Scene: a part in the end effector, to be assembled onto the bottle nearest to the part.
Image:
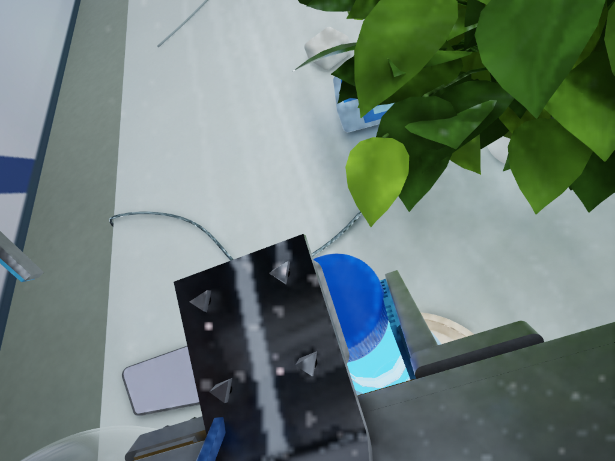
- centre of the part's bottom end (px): [341, 315]
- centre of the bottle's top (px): [366, 341]
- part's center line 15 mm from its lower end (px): [333, 303]
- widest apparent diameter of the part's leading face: 94 px
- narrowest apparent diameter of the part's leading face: 88 px
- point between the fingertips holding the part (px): [343, 314]
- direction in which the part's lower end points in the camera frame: [0.30, 0.50, 0.81]
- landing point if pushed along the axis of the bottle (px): [352, 329]

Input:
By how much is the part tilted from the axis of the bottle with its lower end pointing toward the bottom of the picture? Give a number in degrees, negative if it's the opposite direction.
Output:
0

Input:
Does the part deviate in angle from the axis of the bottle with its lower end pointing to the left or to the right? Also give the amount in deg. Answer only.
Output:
left, 1°

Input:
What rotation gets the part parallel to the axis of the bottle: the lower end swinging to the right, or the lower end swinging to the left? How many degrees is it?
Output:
right, 1°

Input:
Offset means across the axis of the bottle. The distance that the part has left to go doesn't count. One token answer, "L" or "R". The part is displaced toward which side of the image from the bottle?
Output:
L

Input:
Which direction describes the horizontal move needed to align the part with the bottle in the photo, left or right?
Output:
Right

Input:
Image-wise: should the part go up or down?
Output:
Down

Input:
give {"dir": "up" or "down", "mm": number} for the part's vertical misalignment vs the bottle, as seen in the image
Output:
{"dir": "up", "mm": 6.2}
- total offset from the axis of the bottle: 8.8 mm
